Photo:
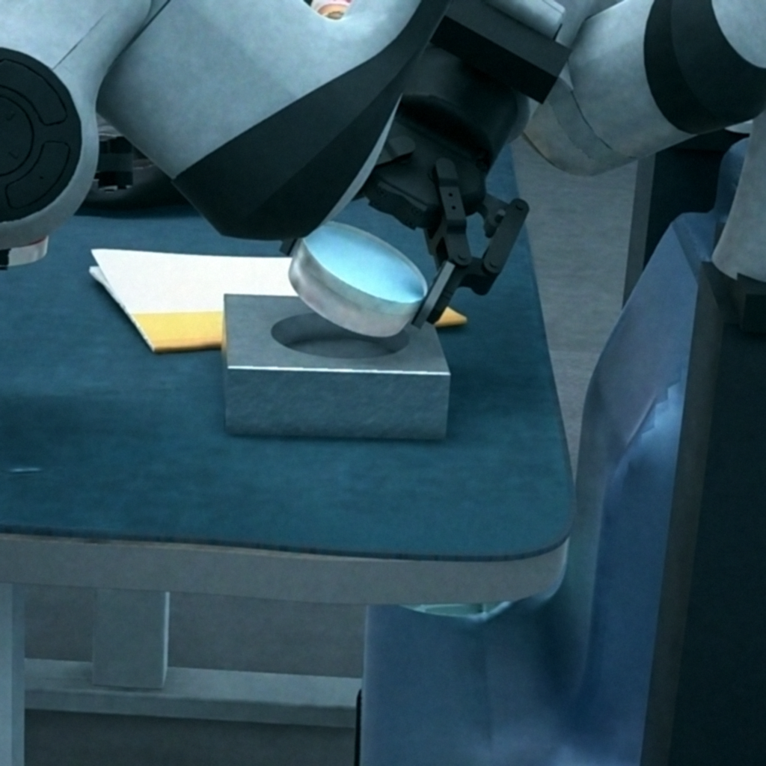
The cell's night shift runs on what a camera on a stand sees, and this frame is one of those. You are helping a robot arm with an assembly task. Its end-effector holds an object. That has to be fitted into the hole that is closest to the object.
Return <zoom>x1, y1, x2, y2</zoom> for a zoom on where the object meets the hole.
<zoom>210, 240, 470, 500</zoom>
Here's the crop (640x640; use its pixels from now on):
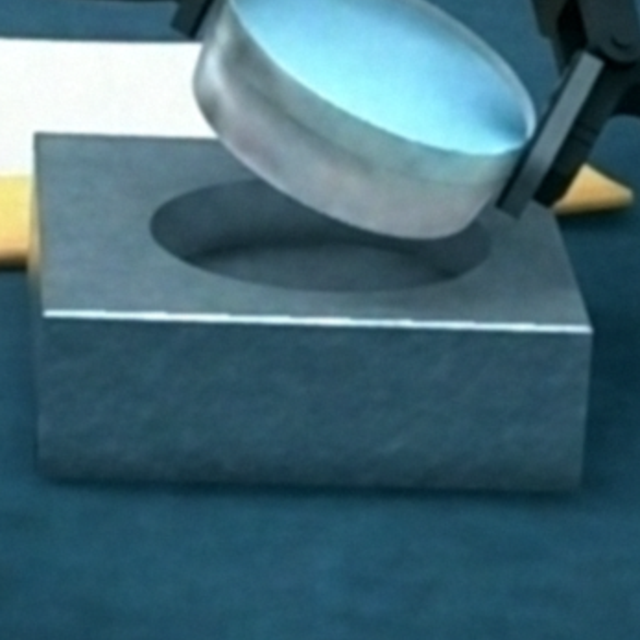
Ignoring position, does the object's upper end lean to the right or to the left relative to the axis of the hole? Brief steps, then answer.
Lower end at (332, 145)
20 mm back along its center line: (370, 75)
If it were straight, that would be at (337, 62)
The difference has a component of 33.5 px to the right
At about 4.37 px/mm, that's 33.5 / 4.37 = 7.7 mm
Its upper end leans asin(7.7 / 20) = 23° that way, so its lower end points to the left
Answer: Right
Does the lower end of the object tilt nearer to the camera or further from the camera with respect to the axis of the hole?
Further
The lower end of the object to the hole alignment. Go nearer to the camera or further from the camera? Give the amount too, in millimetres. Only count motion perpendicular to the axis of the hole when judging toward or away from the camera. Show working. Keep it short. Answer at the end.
Lower end at (332, 145), hole at (321, 233)
Gap along the axis ≈ 21.7 mm
Pushed straight in, it lands at (327, 234)
Its miss has a component of 0.8 px nearer to the camera
Scale that way ≈ 1.41 px/mm
Offset = 0.8 / 1.41 = 0.6 mm
Answer: Further, 0.6 mm
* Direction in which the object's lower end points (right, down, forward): [-0.44, 0.79, 0.43]
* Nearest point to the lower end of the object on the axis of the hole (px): (326, 144)
